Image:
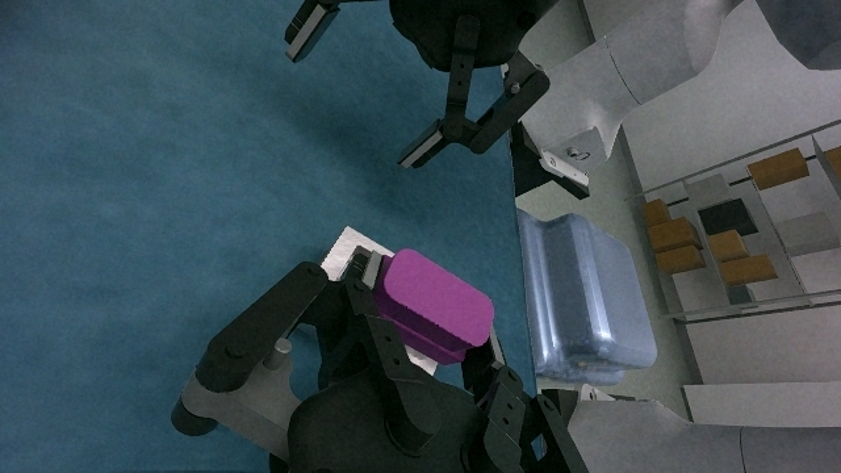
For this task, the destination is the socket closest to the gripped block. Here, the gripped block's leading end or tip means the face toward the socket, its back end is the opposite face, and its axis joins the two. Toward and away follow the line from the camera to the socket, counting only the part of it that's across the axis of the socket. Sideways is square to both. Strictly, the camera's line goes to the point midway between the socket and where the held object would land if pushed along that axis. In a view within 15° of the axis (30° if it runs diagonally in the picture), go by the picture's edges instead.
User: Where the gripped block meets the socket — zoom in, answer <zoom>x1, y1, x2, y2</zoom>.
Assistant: <zoom>240, 190, 520, 470</zoom>
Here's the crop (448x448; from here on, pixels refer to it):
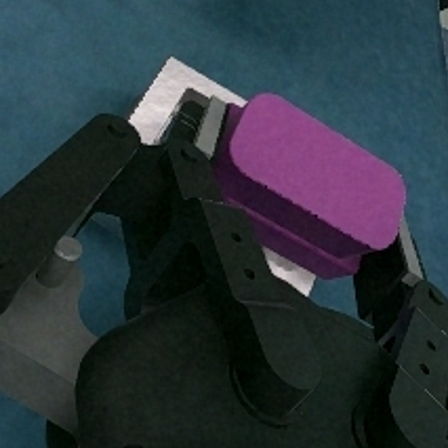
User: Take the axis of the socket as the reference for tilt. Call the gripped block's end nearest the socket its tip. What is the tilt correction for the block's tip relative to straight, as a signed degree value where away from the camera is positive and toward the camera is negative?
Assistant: +9°
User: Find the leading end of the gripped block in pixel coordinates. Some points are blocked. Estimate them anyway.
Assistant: (268, 199)
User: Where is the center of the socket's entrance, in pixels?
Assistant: (241, 164)
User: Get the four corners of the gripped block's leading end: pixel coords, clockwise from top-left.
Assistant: (211, 118), (352, 203), (328, 282), (170, 195)
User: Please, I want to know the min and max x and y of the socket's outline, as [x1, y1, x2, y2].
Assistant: [142, 85, 330, 246]
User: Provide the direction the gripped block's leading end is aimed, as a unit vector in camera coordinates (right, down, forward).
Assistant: [-0.45, 0.41, 0.80]
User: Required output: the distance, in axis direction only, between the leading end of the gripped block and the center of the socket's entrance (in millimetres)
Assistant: 10 mm
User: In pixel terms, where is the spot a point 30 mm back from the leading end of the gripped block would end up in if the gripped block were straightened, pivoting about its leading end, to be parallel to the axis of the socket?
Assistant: (298, 186)
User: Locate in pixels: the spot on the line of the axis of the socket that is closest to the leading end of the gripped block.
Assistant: (248, 159)
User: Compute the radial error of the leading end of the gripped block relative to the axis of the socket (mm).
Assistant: 16 mm
